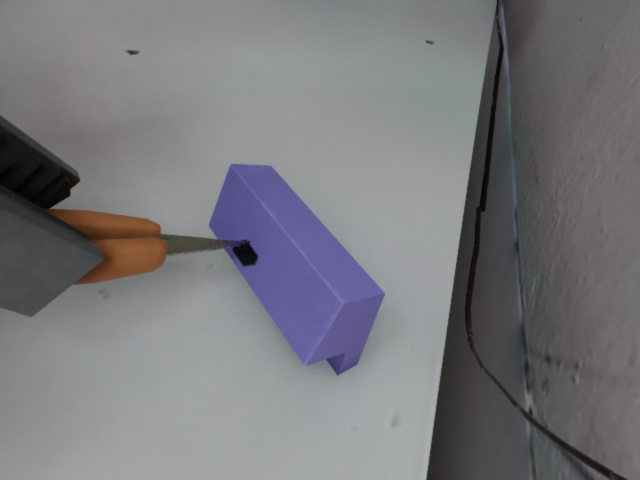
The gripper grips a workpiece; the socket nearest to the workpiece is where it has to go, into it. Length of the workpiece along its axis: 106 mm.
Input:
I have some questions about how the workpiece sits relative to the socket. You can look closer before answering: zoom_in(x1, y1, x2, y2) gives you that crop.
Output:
zoom_in(150, 170, 300, 320)
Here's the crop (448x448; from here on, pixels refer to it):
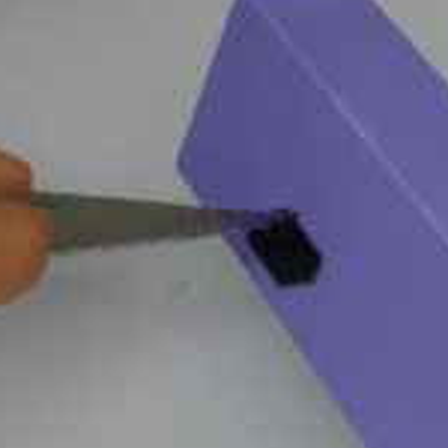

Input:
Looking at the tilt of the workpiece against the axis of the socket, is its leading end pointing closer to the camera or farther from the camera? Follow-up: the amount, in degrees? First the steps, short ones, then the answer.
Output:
If it were straight, the workpiece would be seen about 56° from end-on
It's seen about 60° from end-on
Its rear end leans 60 - 56 = 4° farther from the camera, so its leading end points closer to the camera
Answer: Closer, 4 deg

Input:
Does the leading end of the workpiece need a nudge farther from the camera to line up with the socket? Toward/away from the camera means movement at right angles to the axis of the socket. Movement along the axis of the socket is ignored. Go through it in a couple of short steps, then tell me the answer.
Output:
Leading end at x=297, y=219, socket at x=283, y=248
Gap along the axis ≈ 1.7 mm
Pushed straight in, it lands at x=311, y=218
Its miss has a component of 30.8 px closer to the camera
Scale that way ≈ 5.52 px/mm
Offset = 30.8 / 5.52 = 5.6 mm
Answer: Yes

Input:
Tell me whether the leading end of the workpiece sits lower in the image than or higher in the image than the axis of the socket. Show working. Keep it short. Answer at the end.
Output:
Leading end at x=297, y=219, socket at x=283, y=248
Gap along the axis ≈ 1.7 mm
Pushed straight in, it lands at x=311, y=218
Its miss has a component of 26.8 px up in the image
Scale that way ≈ 9.71 px/mm
Offset = 26.8 / 9.71 = 2.8 mm
Answer: Higher
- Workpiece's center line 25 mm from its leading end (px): x=52, y=223
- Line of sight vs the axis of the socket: 56 deg
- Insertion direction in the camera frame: [0.73, -0.07, 0.68]
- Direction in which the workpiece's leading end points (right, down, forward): [0.78, -0.01, 0.62]
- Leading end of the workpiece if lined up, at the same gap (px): x=269, y=249
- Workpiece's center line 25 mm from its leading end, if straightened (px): x=62, y=241
